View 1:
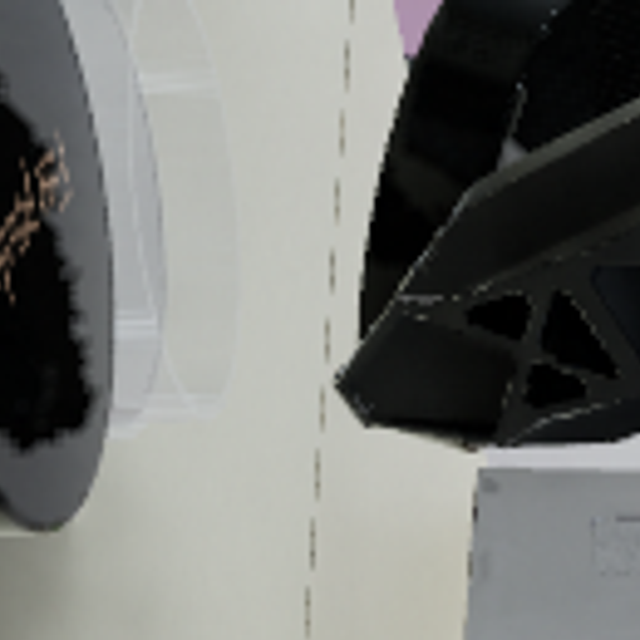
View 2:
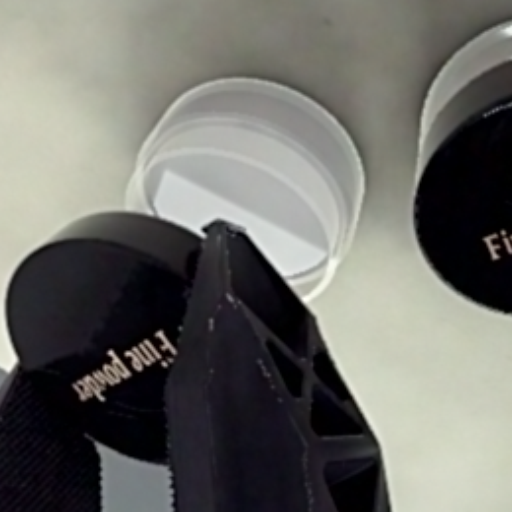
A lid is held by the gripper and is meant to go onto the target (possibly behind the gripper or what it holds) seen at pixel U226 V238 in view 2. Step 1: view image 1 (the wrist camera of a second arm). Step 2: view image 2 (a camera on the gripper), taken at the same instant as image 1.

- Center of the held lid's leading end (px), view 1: [434, 203]
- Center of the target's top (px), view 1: [189, 199]
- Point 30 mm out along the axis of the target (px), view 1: [460, 197]
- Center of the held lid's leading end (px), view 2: [149, 333]
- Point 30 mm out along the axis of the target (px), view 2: [168, 354]
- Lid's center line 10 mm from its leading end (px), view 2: [124, 365]
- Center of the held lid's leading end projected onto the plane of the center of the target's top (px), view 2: [200, 237]
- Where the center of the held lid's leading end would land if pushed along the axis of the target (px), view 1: [203, 205]
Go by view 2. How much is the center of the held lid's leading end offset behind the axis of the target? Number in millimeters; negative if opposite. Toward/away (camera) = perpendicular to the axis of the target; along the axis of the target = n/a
3.5
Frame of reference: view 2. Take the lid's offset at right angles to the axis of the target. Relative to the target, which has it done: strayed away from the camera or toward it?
away
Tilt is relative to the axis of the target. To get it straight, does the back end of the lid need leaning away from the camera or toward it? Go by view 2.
Away from the camera
